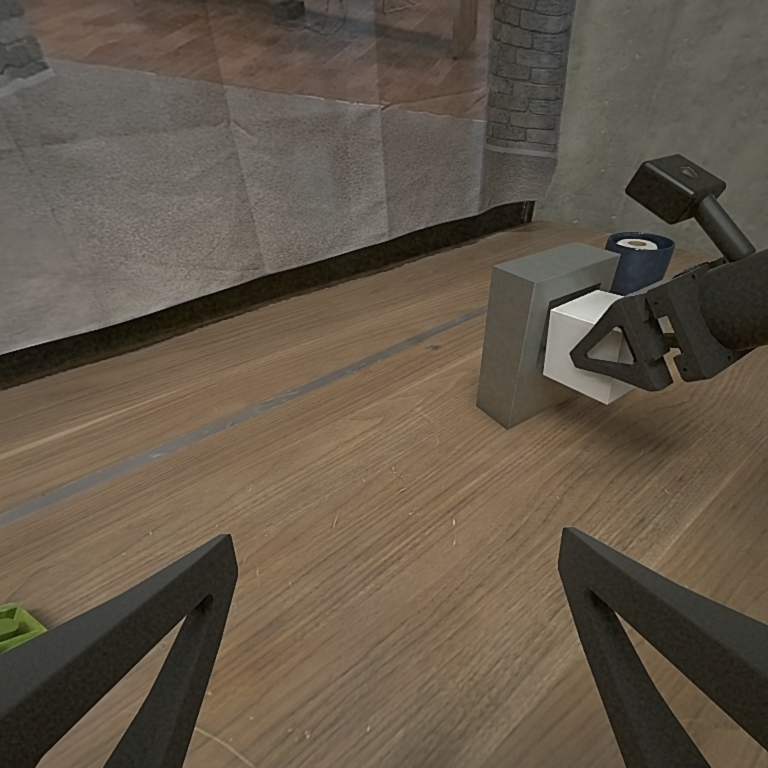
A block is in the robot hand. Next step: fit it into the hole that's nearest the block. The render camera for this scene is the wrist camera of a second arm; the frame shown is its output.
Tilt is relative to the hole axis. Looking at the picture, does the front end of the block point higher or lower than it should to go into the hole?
lower

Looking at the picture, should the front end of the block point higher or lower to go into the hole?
higher

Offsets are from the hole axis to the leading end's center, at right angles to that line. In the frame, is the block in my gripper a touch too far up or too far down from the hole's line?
down

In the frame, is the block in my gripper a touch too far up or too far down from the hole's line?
down

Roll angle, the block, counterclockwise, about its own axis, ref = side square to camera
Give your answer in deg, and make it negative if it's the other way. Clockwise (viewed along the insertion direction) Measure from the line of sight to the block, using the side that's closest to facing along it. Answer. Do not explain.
30

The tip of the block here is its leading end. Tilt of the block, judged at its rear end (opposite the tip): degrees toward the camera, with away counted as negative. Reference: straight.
2°

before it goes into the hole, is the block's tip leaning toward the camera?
no
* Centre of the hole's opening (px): [567, 327]
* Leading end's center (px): [569, 332]
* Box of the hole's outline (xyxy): [534, 282, 601, 370]
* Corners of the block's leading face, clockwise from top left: [550, 309], [597, 289], [586, 352], [542, 374]
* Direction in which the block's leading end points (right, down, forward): [-0.53, -0.40, 0.75]
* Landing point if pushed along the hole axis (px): [565, 330]
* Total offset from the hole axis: 3.7 mm
